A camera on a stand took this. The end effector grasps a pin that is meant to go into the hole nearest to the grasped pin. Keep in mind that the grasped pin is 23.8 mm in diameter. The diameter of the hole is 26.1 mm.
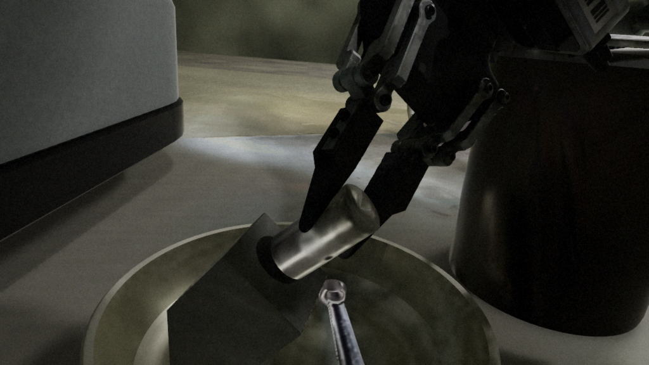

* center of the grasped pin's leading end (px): [287, 256]
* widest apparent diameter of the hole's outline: 56 px
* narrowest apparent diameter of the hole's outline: 34 px
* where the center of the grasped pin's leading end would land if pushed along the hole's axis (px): [284, 260]
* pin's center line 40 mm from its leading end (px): [351, 213]
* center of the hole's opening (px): [278, 259]

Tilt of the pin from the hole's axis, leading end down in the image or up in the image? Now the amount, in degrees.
up, 6 deg

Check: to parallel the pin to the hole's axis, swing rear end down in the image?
no

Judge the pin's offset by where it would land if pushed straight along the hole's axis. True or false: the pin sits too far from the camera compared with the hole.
True

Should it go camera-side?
Yes.
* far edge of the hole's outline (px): [290, 248]
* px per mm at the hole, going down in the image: 2.1
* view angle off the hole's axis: 54 deg
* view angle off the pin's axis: 56 deg

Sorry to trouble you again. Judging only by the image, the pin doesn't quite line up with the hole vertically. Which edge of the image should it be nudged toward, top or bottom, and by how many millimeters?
Top, 2 mm
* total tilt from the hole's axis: 6 deg
